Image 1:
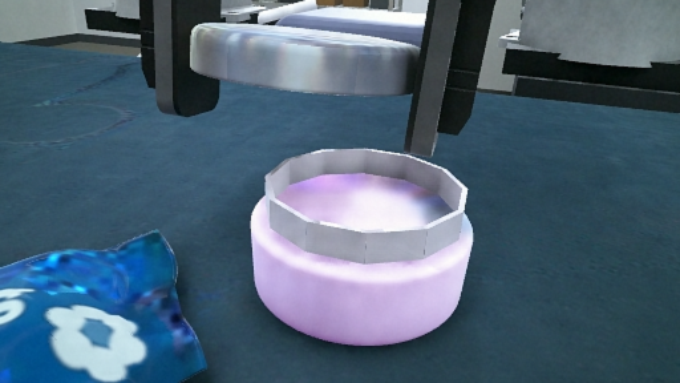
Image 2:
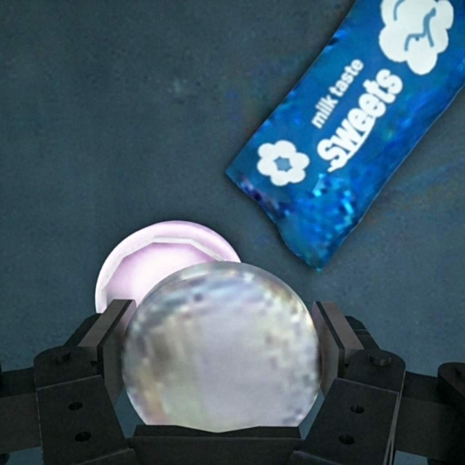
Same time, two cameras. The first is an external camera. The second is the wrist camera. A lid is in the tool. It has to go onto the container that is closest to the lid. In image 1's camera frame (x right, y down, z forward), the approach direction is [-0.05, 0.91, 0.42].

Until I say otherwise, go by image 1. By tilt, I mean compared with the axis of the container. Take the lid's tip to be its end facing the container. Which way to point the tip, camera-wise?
Away from the camera.
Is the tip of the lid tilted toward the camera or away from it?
toward
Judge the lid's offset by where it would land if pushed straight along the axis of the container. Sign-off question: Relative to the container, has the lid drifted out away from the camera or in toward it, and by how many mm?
Out away from the camera, 10.9 mm
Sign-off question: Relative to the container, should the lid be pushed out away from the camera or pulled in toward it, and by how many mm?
In toward the camera, 10.9 mm
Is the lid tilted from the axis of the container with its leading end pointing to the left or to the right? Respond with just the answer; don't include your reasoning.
Left
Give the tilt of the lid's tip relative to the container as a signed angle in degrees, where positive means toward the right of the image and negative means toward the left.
-3°
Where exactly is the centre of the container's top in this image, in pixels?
[366, 182]
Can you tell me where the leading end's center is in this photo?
[307, 76]
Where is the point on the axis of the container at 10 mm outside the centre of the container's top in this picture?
[368, 147]
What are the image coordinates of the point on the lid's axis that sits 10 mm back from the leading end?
[310, 37]
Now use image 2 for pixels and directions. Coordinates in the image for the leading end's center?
[222, 352]
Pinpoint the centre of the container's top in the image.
[169, 310]
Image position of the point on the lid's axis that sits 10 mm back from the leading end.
[221, 369]
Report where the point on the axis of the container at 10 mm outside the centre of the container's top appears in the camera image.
[166, 318]
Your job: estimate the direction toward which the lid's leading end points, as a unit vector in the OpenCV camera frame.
[0.00, -0.22, 0.98]
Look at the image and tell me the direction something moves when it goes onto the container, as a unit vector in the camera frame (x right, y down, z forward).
[-0.03, -0.12, 0.99]
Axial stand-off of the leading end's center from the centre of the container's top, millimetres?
25.1 mm
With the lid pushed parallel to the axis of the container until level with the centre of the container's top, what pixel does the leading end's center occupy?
[221, 326]
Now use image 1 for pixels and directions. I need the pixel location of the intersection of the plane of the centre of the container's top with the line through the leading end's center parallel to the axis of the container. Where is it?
[305, 164]
